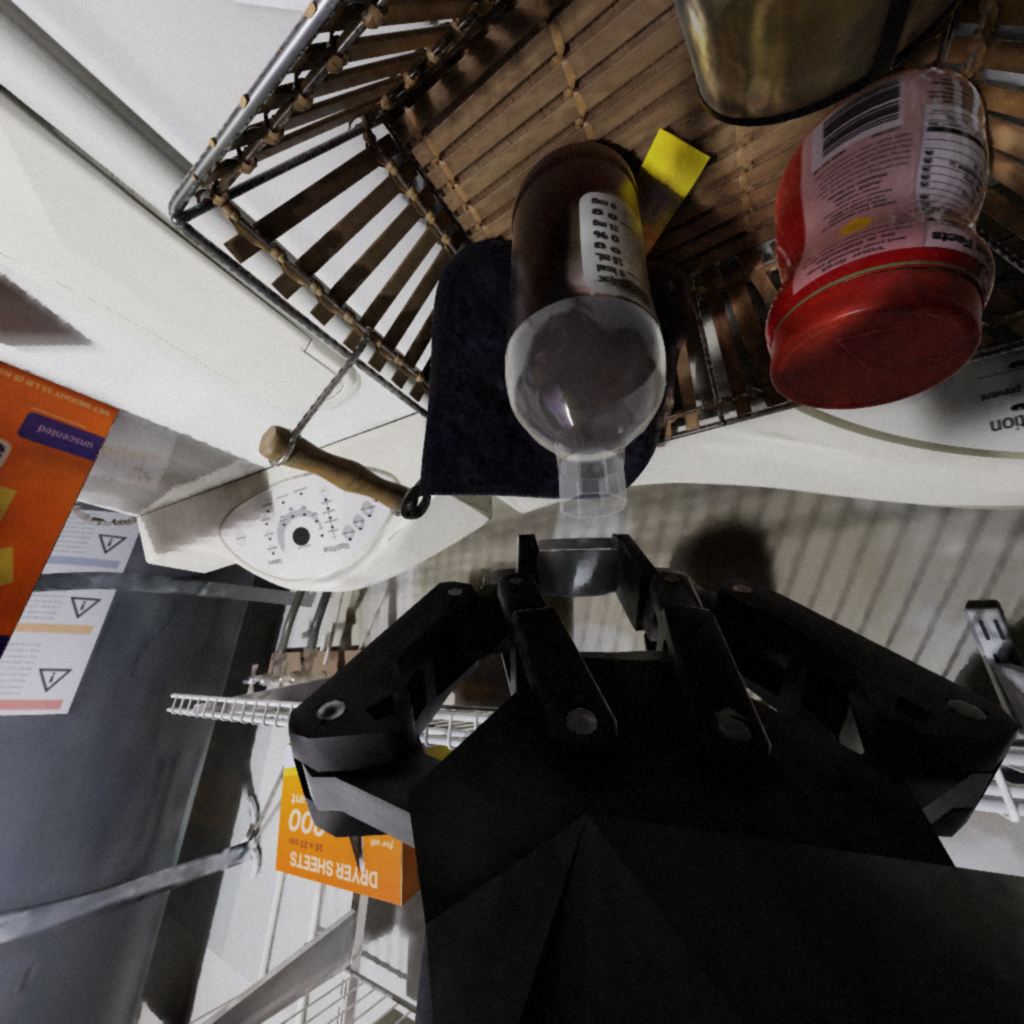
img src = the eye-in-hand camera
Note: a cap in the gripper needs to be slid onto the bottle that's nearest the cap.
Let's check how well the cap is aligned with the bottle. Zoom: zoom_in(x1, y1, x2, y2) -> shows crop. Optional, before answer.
zoom_in(460, 430, 640, 610)
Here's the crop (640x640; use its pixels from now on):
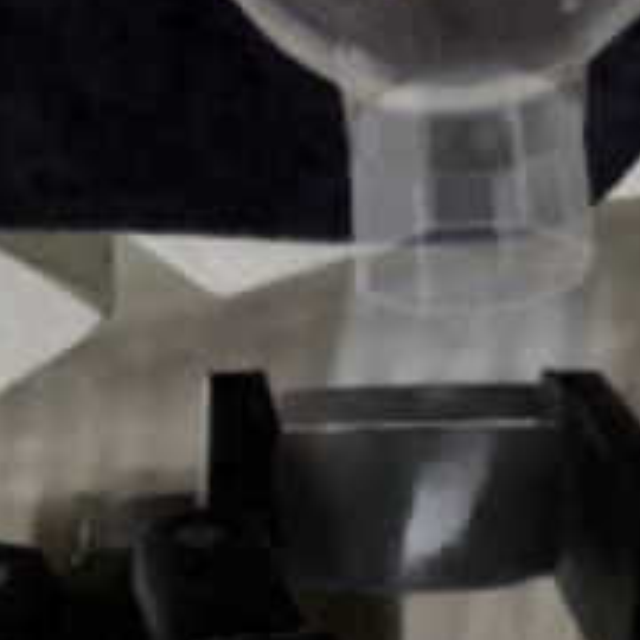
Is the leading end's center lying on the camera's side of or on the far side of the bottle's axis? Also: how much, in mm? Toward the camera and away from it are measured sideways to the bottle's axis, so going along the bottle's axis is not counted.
far side, 6.2 mm
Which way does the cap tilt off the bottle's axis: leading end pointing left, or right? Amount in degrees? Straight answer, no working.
right, 1°
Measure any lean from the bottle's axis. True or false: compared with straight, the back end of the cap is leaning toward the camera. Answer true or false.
false
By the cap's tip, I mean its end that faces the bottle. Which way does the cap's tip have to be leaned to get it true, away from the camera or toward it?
Away
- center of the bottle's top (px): [471, 271]
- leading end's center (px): [416, 387]
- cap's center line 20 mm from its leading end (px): [423, 571]
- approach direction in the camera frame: [0.02, -0.92, 0.39]
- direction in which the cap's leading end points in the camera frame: [-0.02, -1.00, 0.09]
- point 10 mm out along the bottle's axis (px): [477, 359]
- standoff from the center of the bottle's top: 10.7 mm
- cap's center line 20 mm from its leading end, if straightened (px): [425, 568]
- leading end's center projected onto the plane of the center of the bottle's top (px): [411, 297]
